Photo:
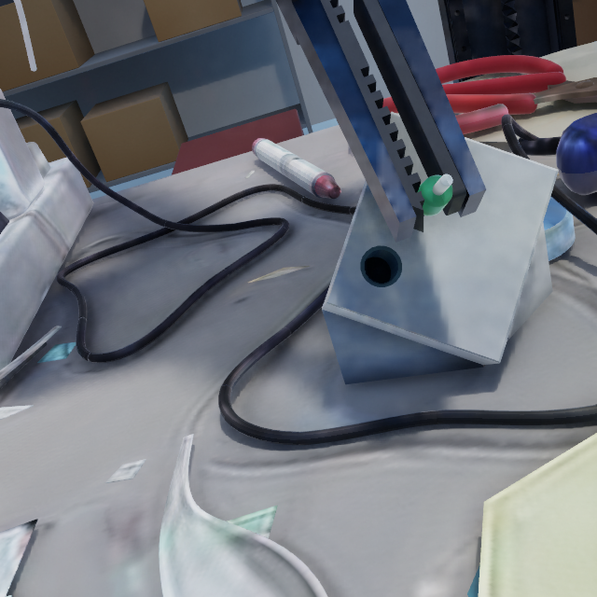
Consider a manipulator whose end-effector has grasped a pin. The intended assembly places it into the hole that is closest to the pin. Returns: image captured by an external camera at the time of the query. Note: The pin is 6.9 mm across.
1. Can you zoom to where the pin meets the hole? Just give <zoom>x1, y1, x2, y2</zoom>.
<zoom>290, 130, 500, 340</zoom>
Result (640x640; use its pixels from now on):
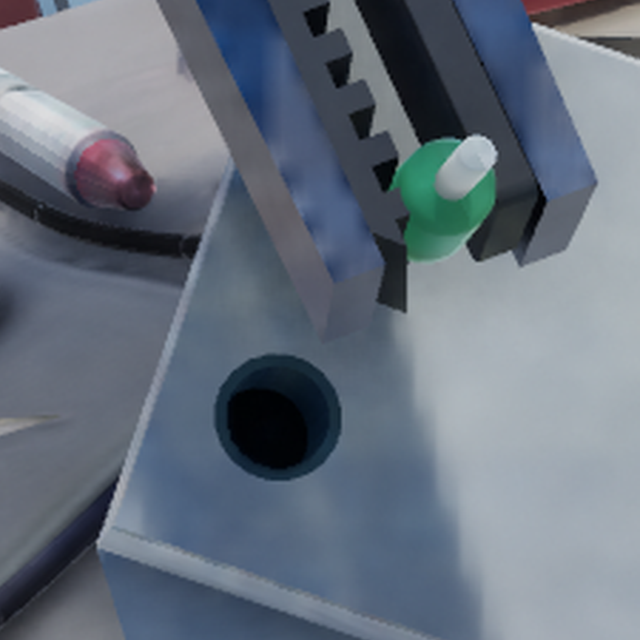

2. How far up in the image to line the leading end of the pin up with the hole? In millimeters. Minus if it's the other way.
-10

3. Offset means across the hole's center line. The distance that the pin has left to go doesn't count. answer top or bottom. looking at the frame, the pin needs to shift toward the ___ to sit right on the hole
bottom

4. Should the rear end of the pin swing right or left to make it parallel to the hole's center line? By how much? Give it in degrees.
right, 1°

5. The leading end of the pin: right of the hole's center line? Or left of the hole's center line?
right

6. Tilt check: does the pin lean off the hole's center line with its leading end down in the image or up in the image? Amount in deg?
up, 1°
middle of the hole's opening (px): [278, 417]
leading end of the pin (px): [421, 216]
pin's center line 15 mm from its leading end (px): [472, 160]
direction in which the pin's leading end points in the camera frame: [-0.03, 0.10, 0.99]

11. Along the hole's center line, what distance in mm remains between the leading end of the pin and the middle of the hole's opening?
Can't tell exactly from nearly end-on: about 21 to 40 mm. A look from the side would help.
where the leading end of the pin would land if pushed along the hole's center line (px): [349, 298]
